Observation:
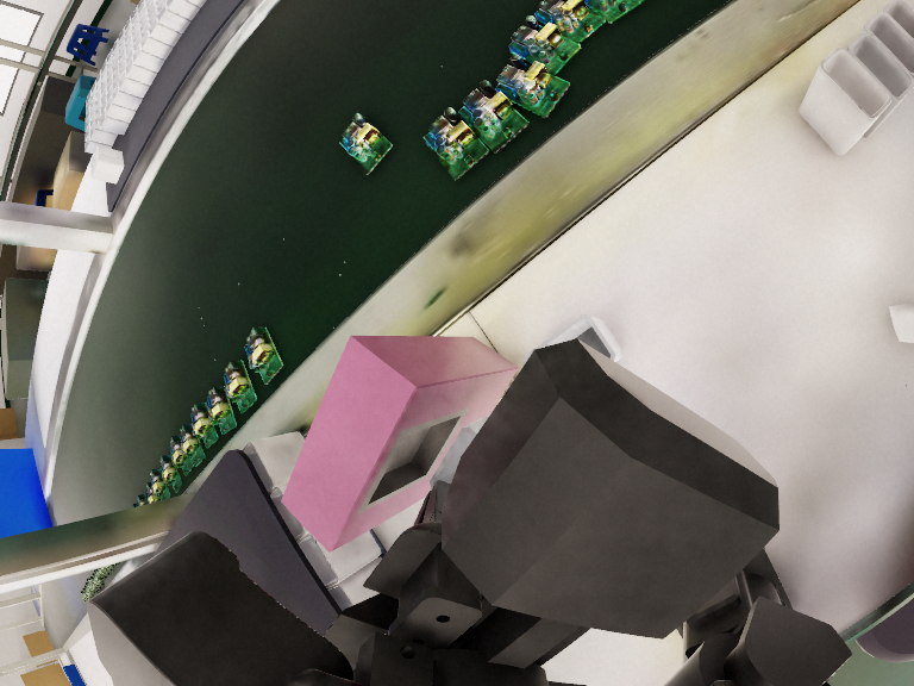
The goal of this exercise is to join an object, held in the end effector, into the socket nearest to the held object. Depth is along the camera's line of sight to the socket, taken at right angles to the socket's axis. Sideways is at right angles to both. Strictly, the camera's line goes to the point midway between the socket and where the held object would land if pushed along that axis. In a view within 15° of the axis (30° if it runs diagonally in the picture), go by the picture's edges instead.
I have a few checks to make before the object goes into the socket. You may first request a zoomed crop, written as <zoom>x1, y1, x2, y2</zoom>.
<zoom>330, 280, 590, 540</zoom>
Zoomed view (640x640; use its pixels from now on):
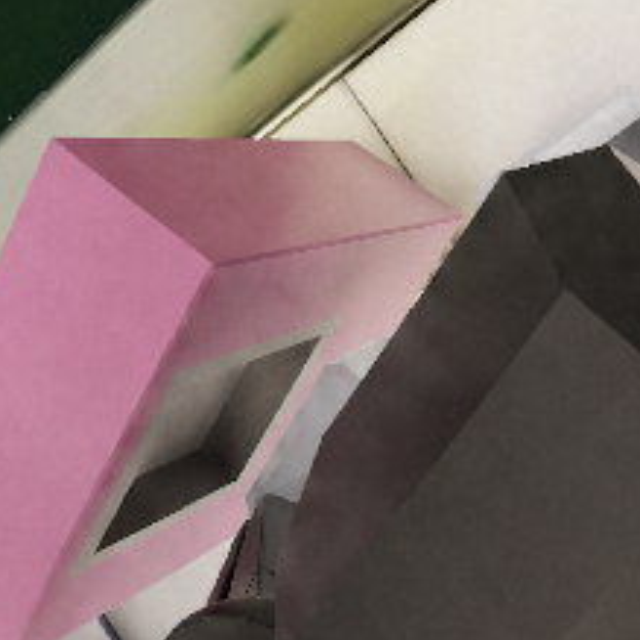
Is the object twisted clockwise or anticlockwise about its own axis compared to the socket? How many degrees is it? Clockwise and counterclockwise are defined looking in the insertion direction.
Anticlockwise, 10°
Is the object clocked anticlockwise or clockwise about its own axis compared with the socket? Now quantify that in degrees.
Anticlockwise, 10°
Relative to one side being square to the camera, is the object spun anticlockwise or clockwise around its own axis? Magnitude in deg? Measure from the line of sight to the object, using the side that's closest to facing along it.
Anticlockwise, 35°
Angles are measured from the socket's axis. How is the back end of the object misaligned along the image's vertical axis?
Tilted down
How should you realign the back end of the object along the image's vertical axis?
Tilt it up
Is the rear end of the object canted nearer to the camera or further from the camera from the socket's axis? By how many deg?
Nearer, 2°
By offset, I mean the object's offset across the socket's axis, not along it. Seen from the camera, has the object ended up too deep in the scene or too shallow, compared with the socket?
Too deep
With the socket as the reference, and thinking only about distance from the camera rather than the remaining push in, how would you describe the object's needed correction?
Closer to the camera
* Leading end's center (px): [361, 391]
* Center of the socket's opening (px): [215, 439]
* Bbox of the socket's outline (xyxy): [92, 334, 323, 554]
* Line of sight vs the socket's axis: 73°
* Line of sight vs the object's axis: 76°
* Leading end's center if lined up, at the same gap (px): [278, 490]
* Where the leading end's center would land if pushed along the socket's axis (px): [298, 343]
